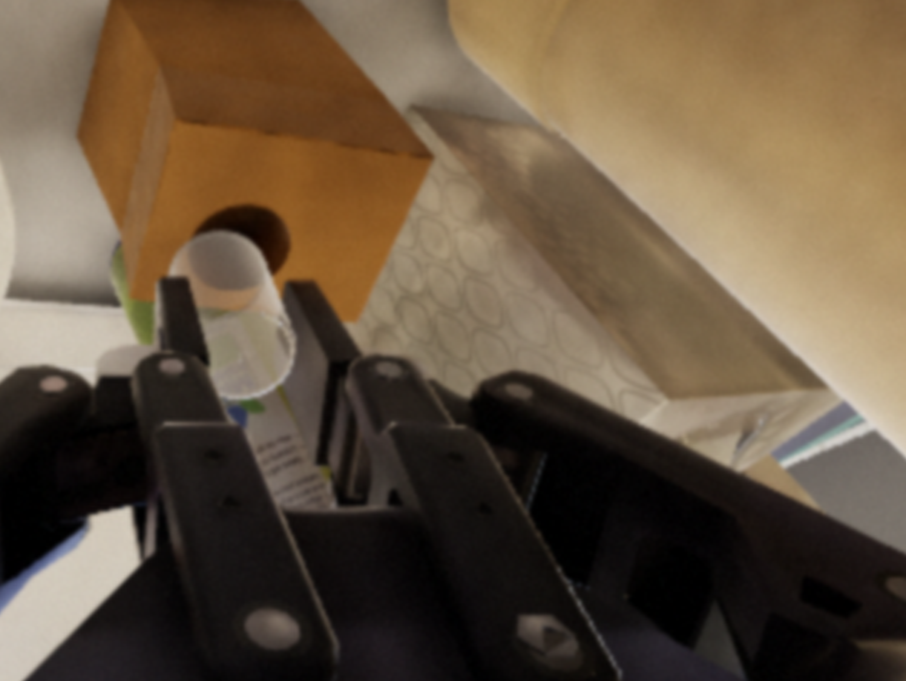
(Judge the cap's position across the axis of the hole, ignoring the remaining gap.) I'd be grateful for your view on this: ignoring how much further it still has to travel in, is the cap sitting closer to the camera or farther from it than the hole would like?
farther
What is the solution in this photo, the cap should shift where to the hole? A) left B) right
B
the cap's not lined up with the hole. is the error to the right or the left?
to the left
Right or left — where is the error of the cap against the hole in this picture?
Left
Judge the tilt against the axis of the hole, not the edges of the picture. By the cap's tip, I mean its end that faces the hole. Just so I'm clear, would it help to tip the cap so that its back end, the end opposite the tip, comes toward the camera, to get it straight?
No
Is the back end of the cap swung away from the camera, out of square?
No
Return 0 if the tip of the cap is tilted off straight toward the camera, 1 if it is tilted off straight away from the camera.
1
